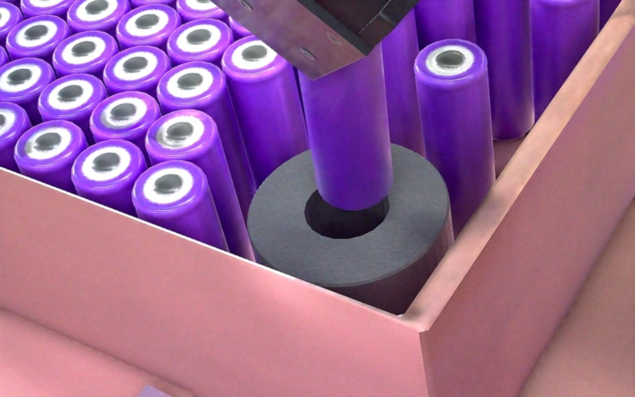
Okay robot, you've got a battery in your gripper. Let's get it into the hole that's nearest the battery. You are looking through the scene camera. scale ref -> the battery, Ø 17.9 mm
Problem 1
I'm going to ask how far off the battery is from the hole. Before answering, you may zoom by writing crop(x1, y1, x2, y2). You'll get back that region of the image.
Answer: crop(210, 20, 470, 280)
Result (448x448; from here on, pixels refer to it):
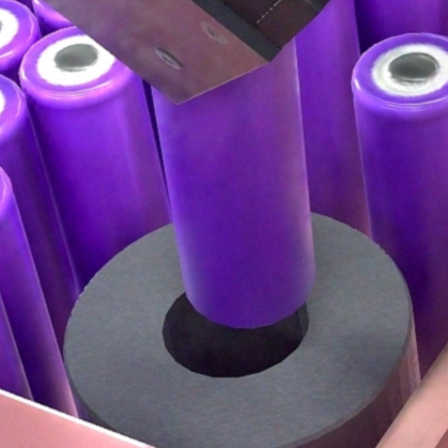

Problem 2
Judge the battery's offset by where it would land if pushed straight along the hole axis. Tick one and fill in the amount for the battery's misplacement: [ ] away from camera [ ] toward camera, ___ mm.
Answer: Away from camera, 1 mm

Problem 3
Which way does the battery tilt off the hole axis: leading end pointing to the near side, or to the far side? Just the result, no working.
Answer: Far side

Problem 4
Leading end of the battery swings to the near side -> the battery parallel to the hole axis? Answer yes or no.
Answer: Yes

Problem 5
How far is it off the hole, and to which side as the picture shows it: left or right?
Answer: 3 mm to the right

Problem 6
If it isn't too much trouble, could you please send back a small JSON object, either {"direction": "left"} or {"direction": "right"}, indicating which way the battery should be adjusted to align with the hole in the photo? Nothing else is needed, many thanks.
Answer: {"direction": "left"}

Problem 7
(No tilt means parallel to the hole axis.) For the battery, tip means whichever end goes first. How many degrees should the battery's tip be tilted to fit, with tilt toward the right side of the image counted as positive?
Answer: 2°

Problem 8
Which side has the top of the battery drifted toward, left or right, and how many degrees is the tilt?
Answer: Right, 2°

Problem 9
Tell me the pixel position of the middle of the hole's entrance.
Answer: (235, 323)

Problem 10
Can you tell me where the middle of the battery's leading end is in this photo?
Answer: (250, 281)

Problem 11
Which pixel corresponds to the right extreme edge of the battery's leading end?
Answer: (315, 270)

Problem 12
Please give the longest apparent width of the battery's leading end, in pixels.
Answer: 130 px

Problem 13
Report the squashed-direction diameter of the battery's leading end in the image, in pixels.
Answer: 99 px

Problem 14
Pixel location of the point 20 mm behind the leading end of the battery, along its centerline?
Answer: (237, 181)

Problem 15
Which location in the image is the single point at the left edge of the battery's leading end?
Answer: (184, 292)

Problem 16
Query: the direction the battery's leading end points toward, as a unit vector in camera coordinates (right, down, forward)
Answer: [0.11, 0.63, 0.77]

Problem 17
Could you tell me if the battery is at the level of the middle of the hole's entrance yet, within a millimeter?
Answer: No

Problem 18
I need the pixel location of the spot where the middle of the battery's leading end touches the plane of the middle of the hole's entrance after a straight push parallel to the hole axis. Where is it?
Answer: (256, 313)

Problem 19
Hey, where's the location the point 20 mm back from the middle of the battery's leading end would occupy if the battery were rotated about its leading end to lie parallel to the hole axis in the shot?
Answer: (229, 172)

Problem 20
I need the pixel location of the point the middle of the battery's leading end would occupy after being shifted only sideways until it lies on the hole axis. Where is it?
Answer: (229, 291)
